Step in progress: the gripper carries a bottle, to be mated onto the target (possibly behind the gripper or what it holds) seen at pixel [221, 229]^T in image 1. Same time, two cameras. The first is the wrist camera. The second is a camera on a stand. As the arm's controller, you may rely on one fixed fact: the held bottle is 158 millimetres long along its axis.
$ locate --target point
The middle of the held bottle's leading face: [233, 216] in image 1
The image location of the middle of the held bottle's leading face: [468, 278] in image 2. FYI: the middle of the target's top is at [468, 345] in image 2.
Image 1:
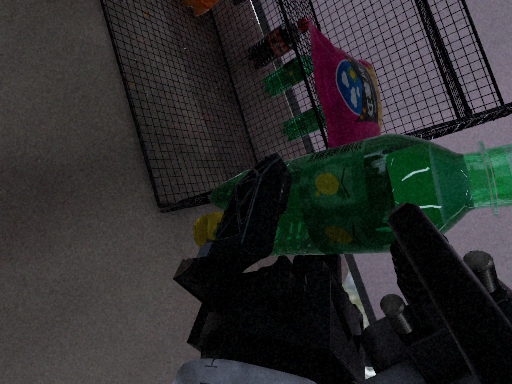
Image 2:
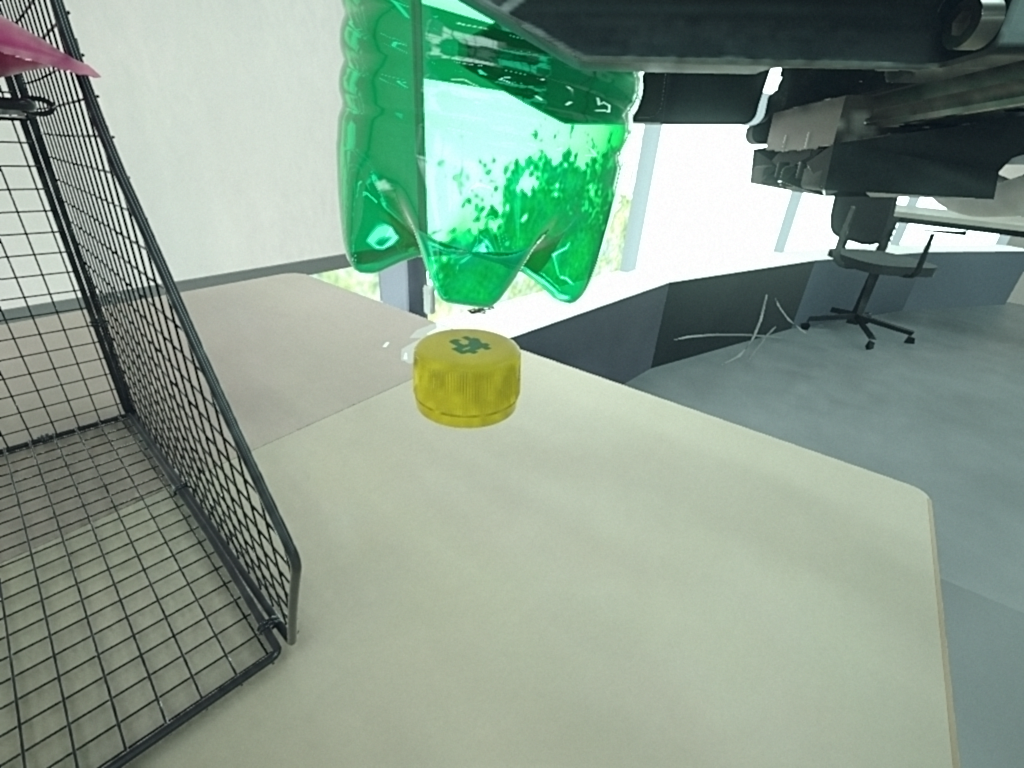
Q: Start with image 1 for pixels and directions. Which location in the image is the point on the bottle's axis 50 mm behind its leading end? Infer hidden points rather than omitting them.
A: [294, 207]

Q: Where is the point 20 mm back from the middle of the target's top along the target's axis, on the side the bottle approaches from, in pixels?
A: [241, 223]

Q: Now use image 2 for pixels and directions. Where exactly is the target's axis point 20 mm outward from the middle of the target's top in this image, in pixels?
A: [469, 271]

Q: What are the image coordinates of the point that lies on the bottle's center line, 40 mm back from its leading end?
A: [494, 78]

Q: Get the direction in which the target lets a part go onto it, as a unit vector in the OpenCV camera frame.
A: [-0.06, 0.88, 0.46]

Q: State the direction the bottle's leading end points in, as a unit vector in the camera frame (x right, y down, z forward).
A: [-0.16, 0.90, 0.40]

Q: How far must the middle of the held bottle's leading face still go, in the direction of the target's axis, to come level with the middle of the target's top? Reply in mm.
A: 21.0 mm

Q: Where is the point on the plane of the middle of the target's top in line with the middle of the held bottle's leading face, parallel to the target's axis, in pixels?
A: [467, 360]

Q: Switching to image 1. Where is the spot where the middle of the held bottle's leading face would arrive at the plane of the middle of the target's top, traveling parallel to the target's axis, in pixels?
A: [213, 222]

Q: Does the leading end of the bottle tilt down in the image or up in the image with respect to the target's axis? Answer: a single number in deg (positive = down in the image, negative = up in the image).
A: -7

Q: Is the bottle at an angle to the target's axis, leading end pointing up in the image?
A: Yes

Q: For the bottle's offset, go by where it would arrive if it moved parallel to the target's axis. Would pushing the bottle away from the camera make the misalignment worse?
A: No

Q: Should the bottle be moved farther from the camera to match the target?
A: Yes

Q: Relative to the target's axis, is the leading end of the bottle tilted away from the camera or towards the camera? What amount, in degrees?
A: Away, 2°

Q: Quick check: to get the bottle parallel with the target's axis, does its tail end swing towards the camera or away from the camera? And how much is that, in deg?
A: Away, 2°

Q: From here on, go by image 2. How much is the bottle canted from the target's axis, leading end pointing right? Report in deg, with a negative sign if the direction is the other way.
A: -6

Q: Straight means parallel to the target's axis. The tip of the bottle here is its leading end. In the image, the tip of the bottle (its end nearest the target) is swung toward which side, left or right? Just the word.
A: left

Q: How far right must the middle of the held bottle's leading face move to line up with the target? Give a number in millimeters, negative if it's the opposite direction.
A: 0.2
